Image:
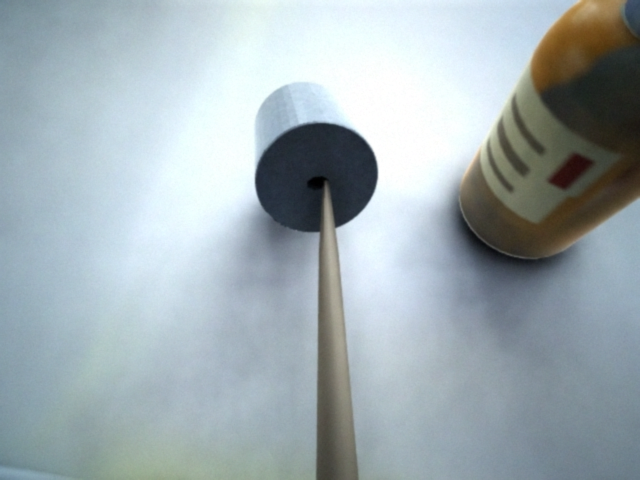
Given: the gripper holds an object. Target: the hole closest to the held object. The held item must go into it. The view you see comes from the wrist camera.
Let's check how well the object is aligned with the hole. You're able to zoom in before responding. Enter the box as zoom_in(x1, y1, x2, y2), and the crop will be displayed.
zoom_in(290, 140, 390, 240)
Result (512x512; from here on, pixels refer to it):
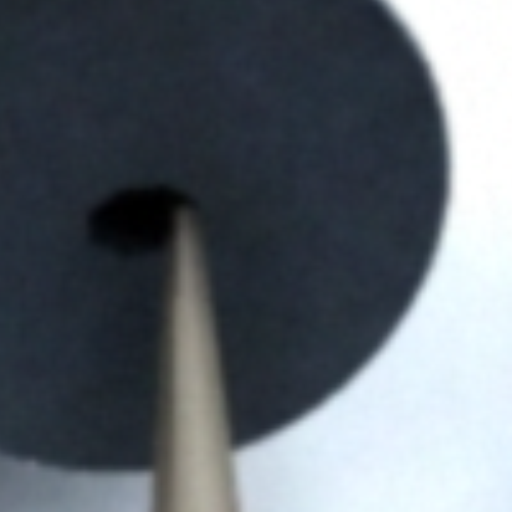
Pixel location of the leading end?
(184, 222)
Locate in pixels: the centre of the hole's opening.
(143, 221)
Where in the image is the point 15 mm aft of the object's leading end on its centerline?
(189, 359)
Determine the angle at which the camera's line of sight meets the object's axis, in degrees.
34
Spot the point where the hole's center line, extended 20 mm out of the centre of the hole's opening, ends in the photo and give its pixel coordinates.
(191, 379)
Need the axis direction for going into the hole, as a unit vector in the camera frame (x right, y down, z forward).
[-0.15, -0.61, 0.78]
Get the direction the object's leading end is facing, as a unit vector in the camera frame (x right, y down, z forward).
[-0.01, -0.68, 0.73]
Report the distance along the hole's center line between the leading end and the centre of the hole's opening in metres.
0.0021 m
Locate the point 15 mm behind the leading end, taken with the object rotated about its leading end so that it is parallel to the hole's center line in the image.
(223, 339)
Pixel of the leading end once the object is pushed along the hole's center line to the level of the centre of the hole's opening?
(179, 208)
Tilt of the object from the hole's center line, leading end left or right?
Right
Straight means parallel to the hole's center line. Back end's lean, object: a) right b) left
b
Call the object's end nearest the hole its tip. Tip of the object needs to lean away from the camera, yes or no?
Yes
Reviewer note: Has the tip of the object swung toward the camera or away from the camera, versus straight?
The tip has swung 3° toward the camera.
